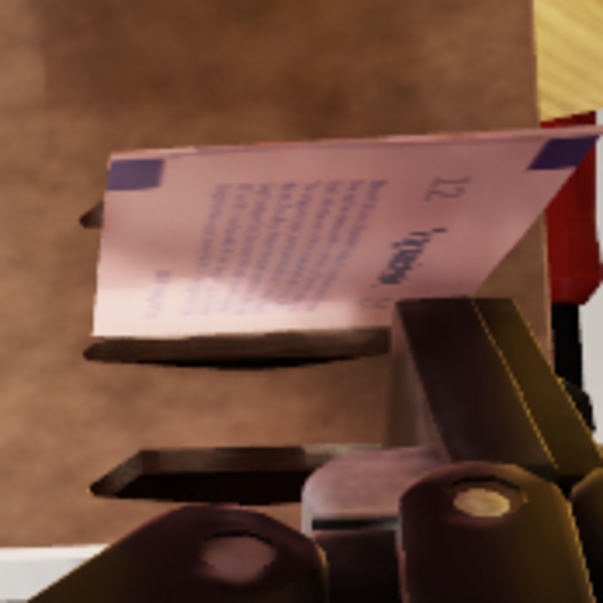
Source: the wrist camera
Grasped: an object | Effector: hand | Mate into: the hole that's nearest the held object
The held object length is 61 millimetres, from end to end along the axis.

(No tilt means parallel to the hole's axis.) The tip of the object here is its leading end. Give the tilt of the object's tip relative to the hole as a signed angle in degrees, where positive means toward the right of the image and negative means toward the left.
-2°
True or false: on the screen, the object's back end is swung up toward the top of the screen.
True
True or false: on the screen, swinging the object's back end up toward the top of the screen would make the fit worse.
True
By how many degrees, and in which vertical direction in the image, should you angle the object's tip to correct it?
3° up
